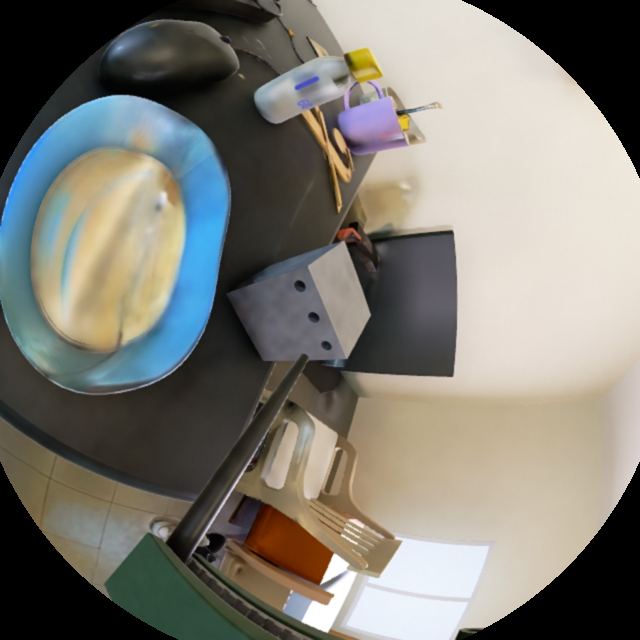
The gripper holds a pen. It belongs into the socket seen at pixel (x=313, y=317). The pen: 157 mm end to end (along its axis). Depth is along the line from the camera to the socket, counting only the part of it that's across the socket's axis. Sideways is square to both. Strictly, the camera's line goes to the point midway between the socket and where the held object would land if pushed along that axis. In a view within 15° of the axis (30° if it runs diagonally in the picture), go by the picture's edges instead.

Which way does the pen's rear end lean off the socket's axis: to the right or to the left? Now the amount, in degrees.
Right, 3.3°
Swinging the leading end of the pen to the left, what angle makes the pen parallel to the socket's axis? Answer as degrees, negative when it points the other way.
-3.3
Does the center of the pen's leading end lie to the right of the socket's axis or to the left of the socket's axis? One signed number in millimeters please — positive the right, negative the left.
7.8
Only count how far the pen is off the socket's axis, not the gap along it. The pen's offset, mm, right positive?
7.8 mm
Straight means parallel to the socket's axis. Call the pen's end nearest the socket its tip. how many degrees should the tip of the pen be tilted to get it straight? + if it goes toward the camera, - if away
+3.7°
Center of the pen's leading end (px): (305, 355)
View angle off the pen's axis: 47.3°
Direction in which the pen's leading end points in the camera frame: [0.35, -0.51, 0.79]
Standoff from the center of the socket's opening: 20.4 mm
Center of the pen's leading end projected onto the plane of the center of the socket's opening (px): (325, 329)
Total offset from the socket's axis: 7.8 mm
